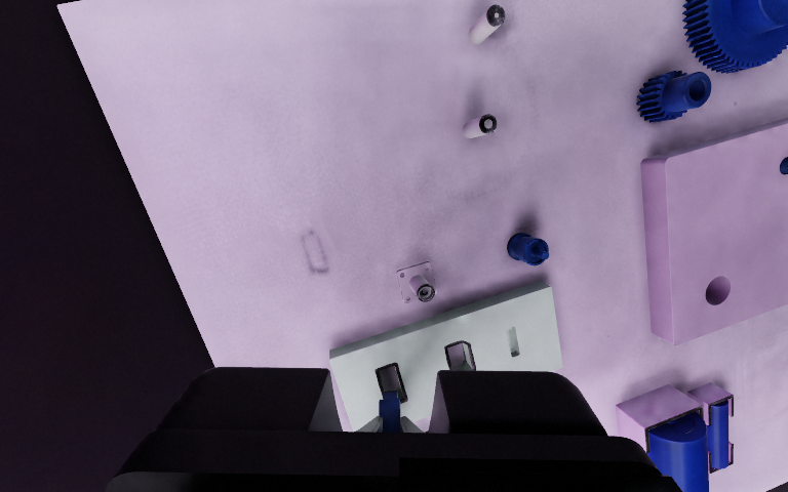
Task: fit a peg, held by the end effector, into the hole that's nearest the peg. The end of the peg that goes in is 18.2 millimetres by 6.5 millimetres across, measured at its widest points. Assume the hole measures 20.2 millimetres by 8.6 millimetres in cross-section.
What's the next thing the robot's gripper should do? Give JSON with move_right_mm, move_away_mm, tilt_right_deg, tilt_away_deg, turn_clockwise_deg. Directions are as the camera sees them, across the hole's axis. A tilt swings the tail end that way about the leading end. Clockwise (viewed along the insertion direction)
{"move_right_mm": 2.7, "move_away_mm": -8.5, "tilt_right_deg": 10, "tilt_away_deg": 8, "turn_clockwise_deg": -9}
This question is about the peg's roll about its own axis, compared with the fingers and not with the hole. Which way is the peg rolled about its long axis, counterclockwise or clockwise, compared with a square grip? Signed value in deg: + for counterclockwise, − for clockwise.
7
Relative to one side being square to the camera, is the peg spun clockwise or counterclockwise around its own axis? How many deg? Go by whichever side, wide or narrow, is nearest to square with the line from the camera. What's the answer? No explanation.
counterclockwise, 8°
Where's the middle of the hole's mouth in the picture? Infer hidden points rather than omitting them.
x=391, y=385
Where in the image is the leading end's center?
x=392, y=408
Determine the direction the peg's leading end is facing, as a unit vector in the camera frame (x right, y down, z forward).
[0.02, -0.12, 0.99]
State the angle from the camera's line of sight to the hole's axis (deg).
36°
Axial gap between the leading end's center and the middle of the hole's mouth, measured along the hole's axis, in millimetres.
5.1 mm
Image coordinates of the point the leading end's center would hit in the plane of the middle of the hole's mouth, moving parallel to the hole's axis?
x=390, y=401
